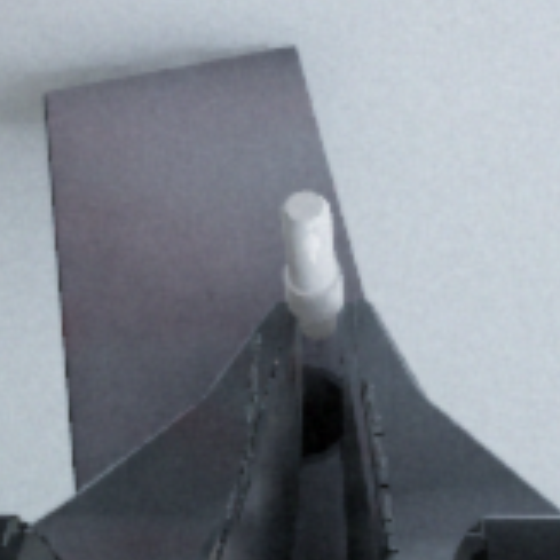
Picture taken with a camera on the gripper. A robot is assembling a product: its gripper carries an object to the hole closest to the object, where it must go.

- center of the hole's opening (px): (302, 414)
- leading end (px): (318, 323)
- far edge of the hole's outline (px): (297, 373)
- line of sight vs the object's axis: 33°
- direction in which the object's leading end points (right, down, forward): [0.05, 0.65, 0.76]
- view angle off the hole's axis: 30°
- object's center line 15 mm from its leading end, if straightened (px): (308, 245)

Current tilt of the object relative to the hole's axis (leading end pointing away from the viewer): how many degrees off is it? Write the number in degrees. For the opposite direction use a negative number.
0

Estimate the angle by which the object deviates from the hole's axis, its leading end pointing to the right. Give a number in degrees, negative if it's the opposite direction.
0

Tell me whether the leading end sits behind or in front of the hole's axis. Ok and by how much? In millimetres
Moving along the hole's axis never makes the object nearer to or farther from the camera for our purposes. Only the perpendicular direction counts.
behind, 2.5 mm

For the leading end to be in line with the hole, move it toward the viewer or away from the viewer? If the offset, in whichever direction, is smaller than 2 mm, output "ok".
toward
